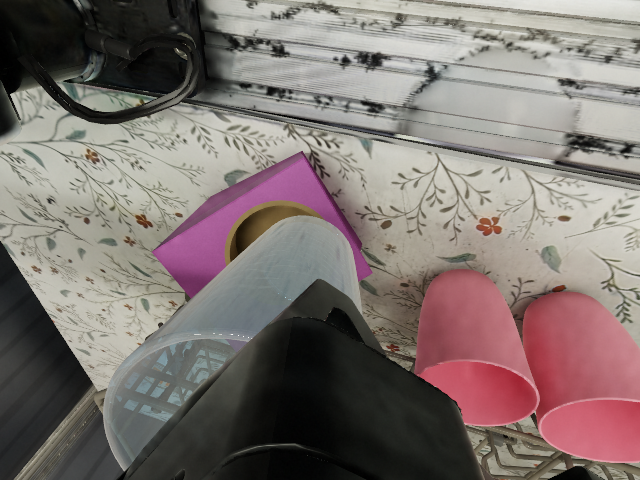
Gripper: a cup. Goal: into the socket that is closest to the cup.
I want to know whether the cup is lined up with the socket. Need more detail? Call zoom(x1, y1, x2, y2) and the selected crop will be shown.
zoom(210, 130, 430, 350)
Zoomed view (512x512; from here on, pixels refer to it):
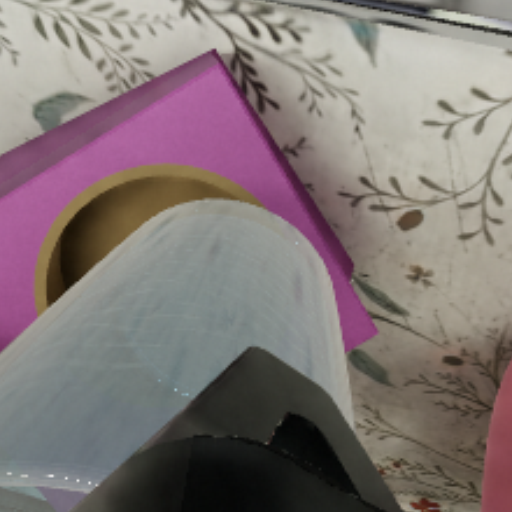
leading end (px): (221, 306)
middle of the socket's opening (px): (167, 292)
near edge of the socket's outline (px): (154, 176)
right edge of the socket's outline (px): (284, 279)
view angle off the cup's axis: 25°
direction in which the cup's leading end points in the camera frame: [0.10, -0.34, 0.93]
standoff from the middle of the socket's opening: 14.9 mm
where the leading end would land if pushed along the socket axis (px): (218, 289)
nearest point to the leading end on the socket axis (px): (167, 309)

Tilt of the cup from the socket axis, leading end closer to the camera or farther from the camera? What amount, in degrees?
1° closer

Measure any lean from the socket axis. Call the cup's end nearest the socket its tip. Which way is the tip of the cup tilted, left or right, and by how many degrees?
Right, 13 degrees
